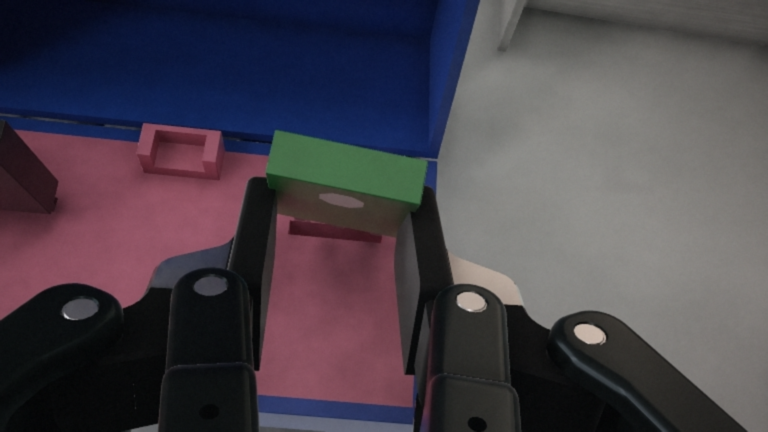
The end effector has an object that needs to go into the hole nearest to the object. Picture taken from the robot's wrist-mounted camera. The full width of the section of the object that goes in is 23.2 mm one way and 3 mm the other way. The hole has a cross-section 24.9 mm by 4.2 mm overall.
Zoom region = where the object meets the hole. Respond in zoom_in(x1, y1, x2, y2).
zoom_in(210, 30, 460, 280)
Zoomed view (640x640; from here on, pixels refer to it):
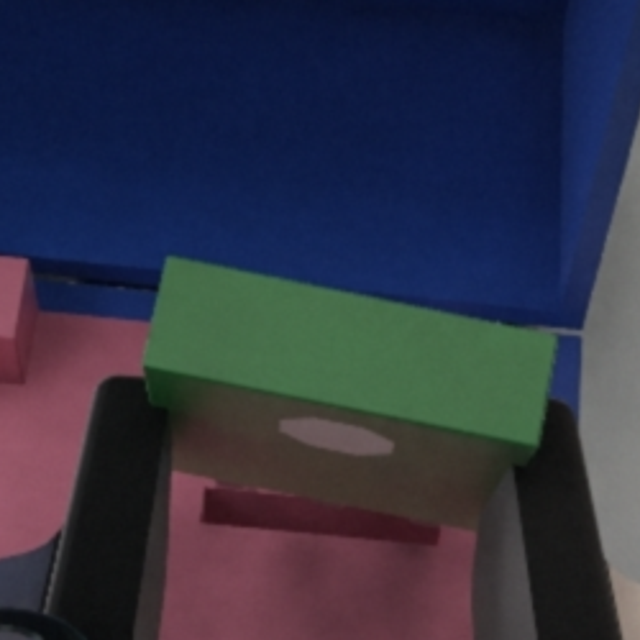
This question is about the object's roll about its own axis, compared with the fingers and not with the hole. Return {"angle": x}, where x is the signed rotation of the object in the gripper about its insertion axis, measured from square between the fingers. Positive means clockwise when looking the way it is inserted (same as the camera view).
{"angle": 7.8}
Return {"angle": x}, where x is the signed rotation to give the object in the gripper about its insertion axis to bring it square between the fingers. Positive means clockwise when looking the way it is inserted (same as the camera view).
{"angle": -7.8}
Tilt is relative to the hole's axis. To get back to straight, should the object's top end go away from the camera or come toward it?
Away
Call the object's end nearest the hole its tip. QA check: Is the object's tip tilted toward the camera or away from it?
The tip is tilted 12.4° away from the camera.
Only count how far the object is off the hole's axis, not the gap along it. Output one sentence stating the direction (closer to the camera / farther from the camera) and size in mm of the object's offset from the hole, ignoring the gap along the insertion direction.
The object is 1.6 mm farther from the camera.
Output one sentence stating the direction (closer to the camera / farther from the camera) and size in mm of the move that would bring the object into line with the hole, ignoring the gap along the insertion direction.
Move it 1.6 mm closer to the camera.
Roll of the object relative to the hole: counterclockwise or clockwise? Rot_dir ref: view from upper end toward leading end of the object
Clockwise
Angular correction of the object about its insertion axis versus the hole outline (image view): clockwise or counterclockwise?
counterclockwise
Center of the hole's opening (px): (324, 516)
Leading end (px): (329, 500)
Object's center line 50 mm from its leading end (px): (350, 365)
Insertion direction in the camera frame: [-0.10, 0.42, 0.90]
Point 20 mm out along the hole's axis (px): (333, 429)
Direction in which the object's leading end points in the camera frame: [-0.09, 0.22, 0.97]
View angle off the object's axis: 12.1°
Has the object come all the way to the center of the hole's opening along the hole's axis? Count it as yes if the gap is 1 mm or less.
Yes
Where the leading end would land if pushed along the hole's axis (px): (329, 502)
